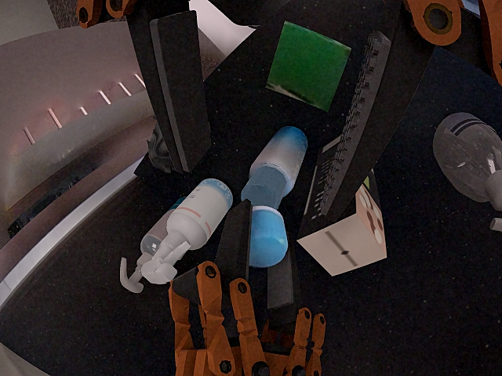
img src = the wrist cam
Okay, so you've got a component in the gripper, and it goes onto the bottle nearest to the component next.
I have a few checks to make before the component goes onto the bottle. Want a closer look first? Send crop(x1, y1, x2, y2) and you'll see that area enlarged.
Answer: crop(210, 140, 340, 270)
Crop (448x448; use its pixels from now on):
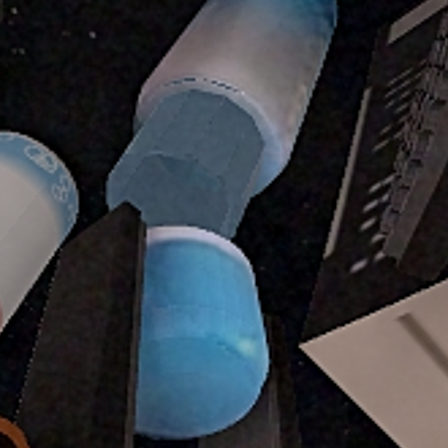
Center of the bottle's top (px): (169, 207)
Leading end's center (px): (170, 291)
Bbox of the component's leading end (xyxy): [86, 225, 253, 348]
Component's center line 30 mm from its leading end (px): (178, 391)
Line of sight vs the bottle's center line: 42°
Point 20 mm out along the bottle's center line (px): (140, 261)
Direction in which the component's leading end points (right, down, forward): [-0.02, -0.55, 0.83]
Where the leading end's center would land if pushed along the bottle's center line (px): (191, 250)

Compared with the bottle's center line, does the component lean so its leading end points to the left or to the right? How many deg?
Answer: Left, 20°

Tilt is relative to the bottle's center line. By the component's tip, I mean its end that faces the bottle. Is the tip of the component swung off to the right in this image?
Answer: No.

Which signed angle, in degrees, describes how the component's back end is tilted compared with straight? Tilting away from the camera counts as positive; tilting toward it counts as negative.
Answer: -9°

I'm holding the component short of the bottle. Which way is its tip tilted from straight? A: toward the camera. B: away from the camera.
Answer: B

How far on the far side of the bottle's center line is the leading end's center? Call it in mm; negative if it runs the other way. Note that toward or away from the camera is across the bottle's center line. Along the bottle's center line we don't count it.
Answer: 9.3
